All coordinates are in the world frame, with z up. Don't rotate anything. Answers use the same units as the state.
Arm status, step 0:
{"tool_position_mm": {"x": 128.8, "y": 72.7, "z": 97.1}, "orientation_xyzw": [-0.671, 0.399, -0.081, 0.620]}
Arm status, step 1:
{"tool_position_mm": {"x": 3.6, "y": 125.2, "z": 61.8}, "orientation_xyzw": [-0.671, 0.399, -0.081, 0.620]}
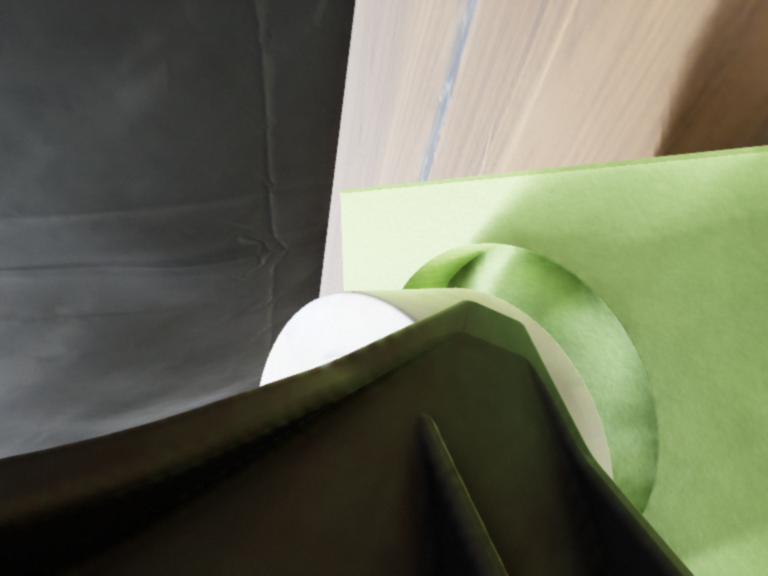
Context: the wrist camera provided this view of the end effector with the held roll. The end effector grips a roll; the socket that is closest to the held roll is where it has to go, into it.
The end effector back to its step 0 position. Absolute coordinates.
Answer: {"x": 128.8, "y": 72.7, "z": 97.1}
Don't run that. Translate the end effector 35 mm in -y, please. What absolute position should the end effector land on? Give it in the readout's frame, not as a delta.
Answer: {"x": 3.6, "y": 90.2, "z": 61.8}
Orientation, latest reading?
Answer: [-0.671, 0.399, -0.081, 0.620]
